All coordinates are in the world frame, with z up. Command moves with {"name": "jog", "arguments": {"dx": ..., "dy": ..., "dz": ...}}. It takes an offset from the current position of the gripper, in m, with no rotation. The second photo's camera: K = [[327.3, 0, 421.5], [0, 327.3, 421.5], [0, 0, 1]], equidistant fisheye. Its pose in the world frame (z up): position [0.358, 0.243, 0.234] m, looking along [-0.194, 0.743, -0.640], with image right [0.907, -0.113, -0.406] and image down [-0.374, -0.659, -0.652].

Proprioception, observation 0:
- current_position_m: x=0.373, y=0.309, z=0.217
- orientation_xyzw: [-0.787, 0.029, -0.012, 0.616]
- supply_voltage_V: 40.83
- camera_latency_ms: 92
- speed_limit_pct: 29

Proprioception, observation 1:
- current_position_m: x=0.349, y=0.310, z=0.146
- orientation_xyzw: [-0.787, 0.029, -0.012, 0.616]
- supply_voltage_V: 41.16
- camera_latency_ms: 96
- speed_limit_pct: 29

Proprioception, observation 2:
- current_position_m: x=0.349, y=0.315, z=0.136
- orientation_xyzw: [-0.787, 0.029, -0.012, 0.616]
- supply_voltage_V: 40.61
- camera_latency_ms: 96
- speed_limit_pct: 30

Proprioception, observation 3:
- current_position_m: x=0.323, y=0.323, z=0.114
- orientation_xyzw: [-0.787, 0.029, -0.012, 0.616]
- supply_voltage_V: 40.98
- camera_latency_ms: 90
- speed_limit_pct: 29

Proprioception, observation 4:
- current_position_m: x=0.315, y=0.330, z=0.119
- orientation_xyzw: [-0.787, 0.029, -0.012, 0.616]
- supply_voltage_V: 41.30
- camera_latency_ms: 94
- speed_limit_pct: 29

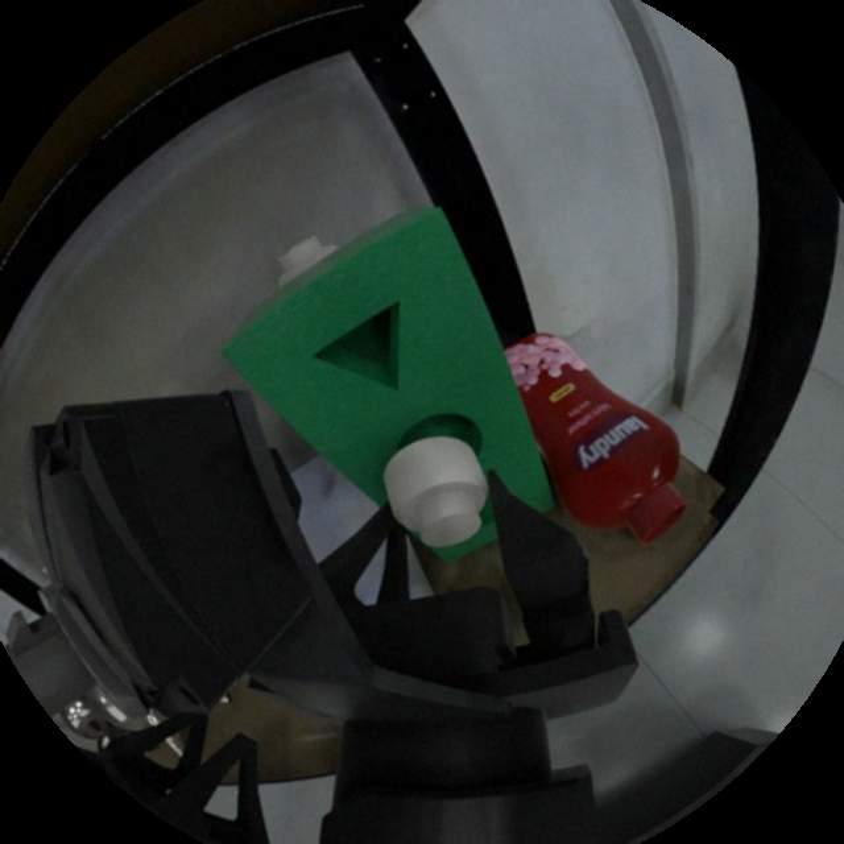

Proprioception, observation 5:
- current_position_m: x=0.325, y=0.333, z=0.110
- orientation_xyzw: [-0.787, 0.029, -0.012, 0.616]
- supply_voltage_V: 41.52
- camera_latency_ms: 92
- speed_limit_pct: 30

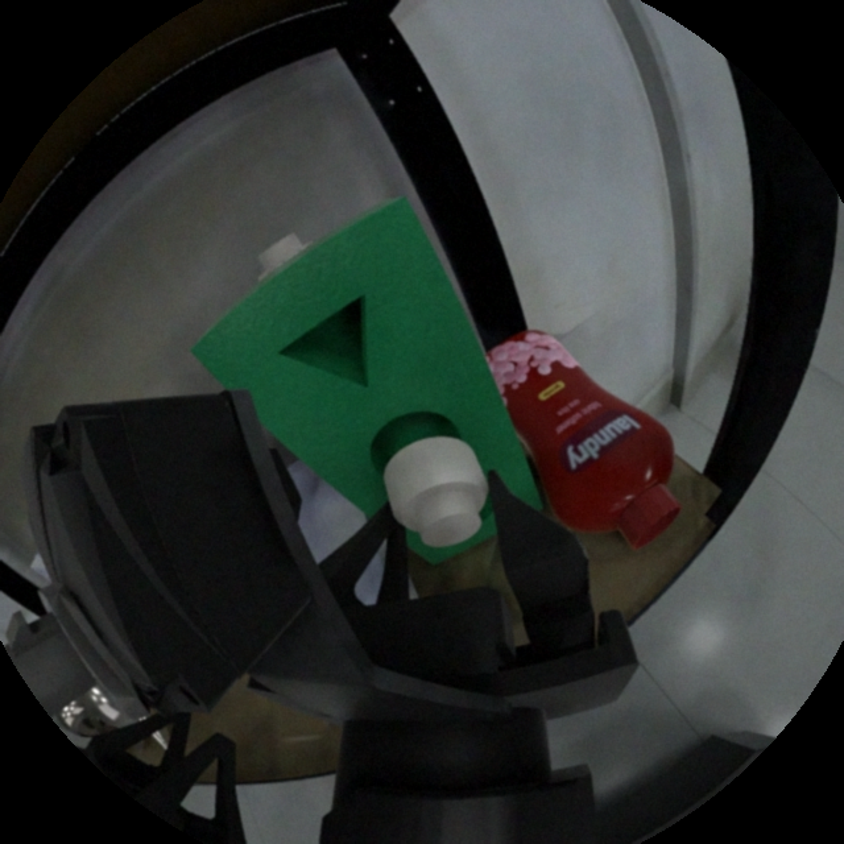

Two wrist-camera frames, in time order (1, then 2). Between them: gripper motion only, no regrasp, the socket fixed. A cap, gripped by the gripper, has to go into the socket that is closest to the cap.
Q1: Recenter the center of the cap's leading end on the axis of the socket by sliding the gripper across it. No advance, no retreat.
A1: {"name": "jog", "arguments": {"dx": -0.002, "dy": 0.000, "dz": 0.005}}
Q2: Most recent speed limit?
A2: 30%
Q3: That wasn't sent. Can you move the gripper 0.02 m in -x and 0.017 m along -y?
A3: {"name": "jog", "arguments": {"dx": -0.020, "dy": -0.017, "dz": 0.000}}
